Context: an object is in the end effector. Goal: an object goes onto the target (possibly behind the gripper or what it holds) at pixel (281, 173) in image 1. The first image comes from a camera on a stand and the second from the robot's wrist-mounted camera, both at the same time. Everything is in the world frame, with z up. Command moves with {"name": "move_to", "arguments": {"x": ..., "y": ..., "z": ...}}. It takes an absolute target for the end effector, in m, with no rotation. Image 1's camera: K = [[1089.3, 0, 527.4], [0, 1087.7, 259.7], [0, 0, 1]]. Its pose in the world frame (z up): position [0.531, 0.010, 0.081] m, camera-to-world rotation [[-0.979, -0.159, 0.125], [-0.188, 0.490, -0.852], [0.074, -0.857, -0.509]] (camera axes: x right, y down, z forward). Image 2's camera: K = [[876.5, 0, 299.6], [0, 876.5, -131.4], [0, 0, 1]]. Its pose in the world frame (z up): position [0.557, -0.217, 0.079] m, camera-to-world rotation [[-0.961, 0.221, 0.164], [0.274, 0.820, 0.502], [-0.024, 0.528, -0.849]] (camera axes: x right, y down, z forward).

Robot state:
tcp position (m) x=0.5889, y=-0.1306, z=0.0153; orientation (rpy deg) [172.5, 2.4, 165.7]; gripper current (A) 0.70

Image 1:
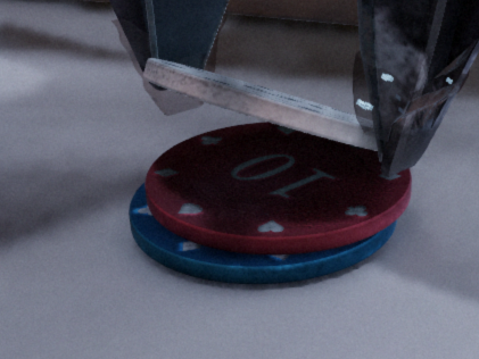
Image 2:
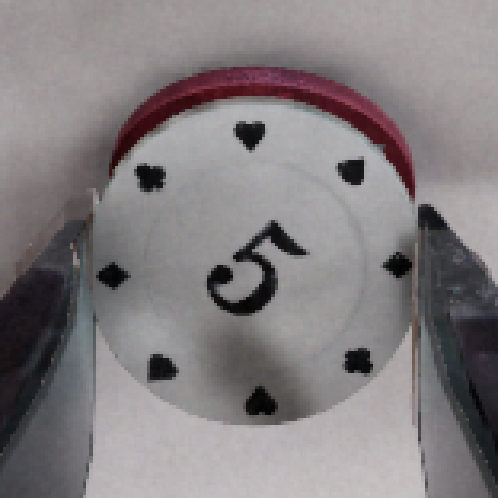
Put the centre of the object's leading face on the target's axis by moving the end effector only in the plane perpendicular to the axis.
{"name": "move_to", "arguments": {"x": 0.5888, "y": -0.1302, "z": 0.0153}}
